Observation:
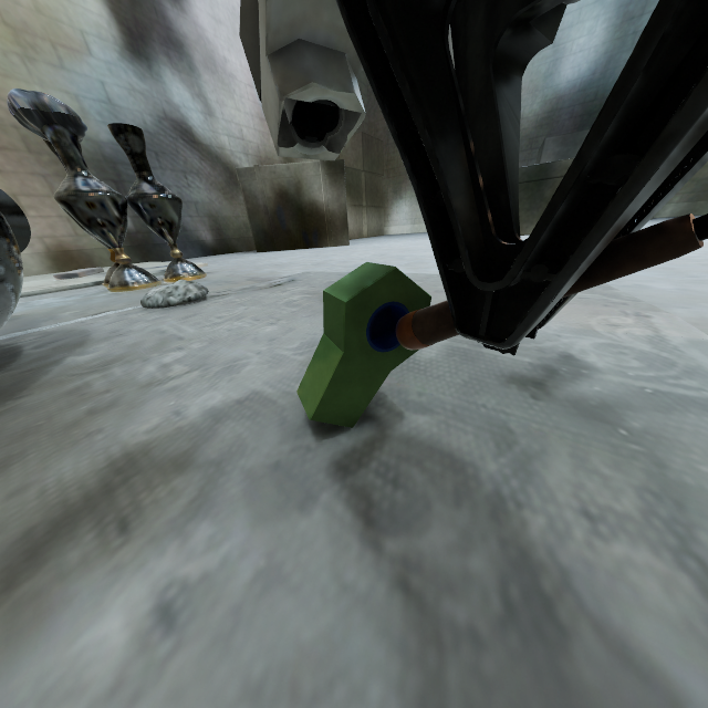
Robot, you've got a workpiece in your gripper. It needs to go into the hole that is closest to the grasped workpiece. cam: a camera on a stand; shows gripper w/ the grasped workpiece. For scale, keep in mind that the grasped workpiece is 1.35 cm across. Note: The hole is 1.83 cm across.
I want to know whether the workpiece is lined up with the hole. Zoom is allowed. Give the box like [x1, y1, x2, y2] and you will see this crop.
[350, 290, 470, 410]
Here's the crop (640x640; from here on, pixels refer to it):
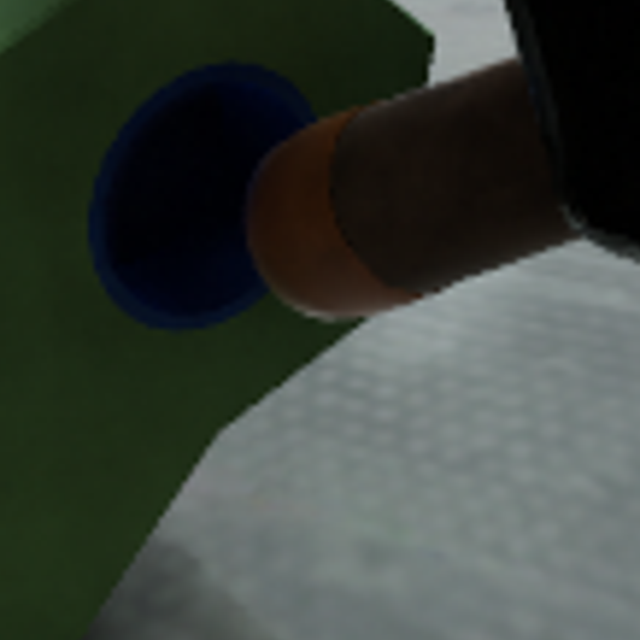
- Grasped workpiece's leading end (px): (304, 234)
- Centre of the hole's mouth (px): (211, 202)
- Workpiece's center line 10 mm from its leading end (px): (403, 198)
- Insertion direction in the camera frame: [-0.44, -0.40, 0.81]
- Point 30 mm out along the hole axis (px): (518, 369)
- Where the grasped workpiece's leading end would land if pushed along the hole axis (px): (239, 200)
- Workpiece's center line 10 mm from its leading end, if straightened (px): (401, 285)
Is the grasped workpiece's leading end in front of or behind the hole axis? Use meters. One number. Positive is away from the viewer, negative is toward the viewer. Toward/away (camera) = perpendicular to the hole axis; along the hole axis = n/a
0.0023
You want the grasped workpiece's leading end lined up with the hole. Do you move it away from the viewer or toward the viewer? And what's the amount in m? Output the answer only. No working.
0.0023 m toward
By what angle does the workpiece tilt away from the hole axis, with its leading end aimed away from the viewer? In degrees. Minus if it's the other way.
15
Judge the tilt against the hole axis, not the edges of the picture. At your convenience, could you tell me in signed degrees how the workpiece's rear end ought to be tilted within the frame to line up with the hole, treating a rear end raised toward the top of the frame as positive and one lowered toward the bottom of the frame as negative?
-29°
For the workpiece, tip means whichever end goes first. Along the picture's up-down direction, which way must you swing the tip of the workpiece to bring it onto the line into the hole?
Upward
